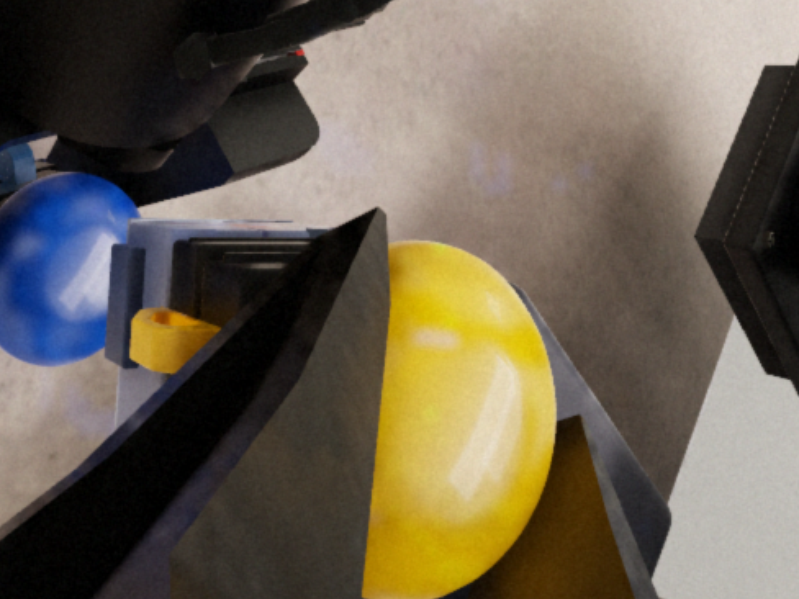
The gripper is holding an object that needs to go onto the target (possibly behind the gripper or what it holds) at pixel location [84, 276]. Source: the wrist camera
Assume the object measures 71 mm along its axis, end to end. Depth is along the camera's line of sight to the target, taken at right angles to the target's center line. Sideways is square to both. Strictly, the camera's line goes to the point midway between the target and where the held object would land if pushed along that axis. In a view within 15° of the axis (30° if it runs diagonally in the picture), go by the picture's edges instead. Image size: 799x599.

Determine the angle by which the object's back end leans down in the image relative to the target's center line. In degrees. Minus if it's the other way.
0

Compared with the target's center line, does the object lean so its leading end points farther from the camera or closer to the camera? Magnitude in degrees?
13° farther

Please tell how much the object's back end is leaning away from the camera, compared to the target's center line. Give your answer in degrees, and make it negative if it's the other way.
-13

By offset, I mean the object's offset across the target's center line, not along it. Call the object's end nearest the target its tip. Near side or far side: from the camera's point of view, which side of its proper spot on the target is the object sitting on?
Far side

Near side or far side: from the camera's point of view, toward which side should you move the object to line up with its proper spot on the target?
Near side

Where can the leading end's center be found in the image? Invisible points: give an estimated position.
[199, 328]

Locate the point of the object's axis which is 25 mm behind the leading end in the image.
[266, 354]

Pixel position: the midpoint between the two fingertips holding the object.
[443, 335]

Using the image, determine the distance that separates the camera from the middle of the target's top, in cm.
20.1 cm

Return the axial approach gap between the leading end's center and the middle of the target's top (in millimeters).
36

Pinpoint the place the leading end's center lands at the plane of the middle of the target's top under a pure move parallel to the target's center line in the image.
[97, 287]

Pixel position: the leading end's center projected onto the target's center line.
[185, 316]

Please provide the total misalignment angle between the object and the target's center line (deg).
13
